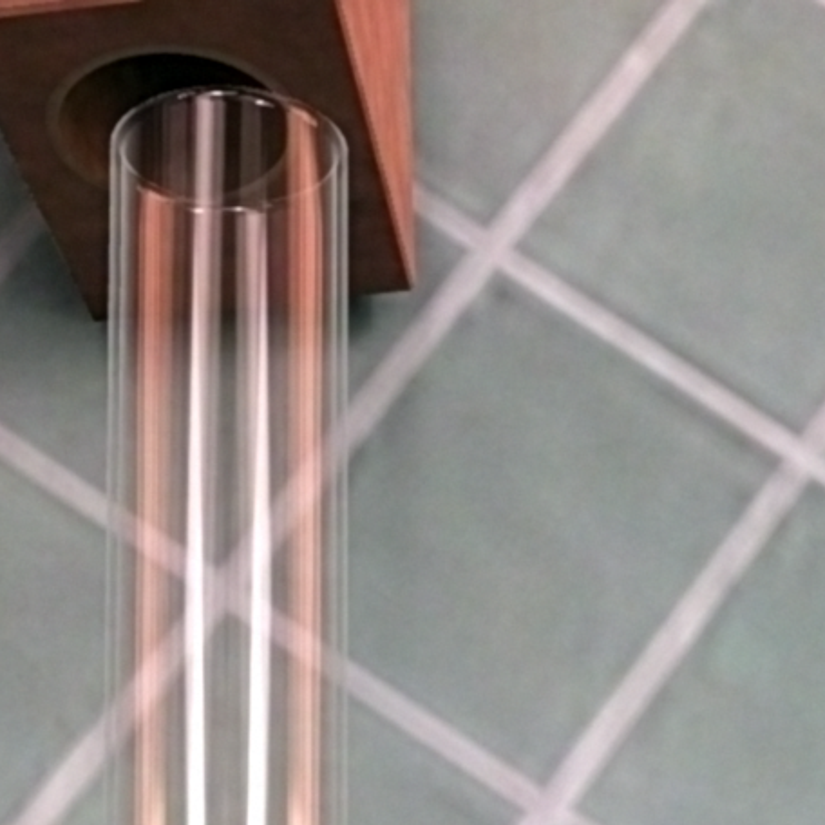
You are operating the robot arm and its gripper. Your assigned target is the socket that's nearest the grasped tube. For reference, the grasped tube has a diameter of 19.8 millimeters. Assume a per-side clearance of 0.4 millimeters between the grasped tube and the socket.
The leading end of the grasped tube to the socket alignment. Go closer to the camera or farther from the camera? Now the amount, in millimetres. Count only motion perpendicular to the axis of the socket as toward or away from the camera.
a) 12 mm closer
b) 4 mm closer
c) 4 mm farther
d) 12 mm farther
d

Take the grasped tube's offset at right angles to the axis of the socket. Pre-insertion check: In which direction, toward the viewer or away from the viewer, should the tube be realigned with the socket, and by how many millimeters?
Away from the viewer, 12 mm

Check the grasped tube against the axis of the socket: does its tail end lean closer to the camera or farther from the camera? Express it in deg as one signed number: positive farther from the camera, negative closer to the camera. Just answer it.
6.8

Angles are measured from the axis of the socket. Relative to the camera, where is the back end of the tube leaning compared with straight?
Away from the camera
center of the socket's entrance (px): [174, 128]
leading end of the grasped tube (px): [229, 147]
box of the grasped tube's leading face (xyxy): [111, 83, 347, 205]
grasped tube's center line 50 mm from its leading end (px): [226, 725]
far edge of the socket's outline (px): [175, 198]
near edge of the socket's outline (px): [173, 52]
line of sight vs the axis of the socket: 54.2°
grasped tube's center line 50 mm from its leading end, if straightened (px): [230, 699]
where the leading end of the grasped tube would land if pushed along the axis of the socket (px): [229, 38]
